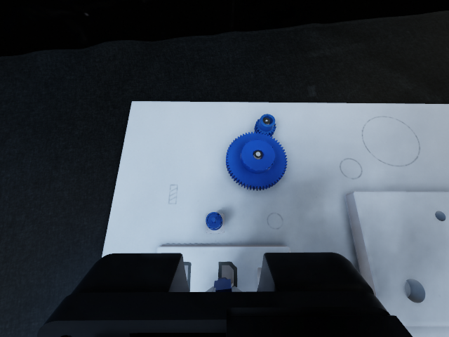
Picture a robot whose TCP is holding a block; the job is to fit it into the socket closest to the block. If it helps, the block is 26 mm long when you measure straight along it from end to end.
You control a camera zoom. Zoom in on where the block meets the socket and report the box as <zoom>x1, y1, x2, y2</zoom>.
<zoom>180, 220, 280, 320</zoom>
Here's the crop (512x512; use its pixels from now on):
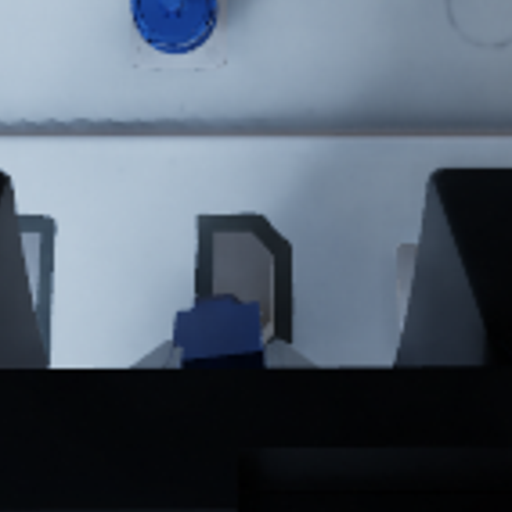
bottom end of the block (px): (224, 351)
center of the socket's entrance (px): (243, 295)
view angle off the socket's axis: 8.0°

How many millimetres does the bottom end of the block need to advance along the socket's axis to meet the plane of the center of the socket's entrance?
Unclear when looking along the axis: about 0 to 15 mm. A look from the side would help.
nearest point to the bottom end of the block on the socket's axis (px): (245, 305)
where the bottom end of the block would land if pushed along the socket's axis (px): (224, 339)

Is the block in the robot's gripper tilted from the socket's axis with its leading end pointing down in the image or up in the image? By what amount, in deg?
Hard to tell from this view: probably between 21.0° up and 7.0° down. I'd look again from closer, or from another side.

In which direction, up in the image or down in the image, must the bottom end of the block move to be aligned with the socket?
up

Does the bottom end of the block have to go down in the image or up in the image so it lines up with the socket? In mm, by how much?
6 mm up

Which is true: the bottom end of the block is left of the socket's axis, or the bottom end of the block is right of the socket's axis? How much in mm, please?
3 mm left

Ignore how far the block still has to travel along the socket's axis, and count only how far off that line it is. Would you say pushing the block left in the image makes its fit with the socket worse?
Yes

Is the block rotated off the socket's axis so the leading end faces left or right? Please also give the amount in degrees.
Can't tell exactly from this view: probably between 26.0° left and 6.0° right. I'd look again from closer, or from another side.
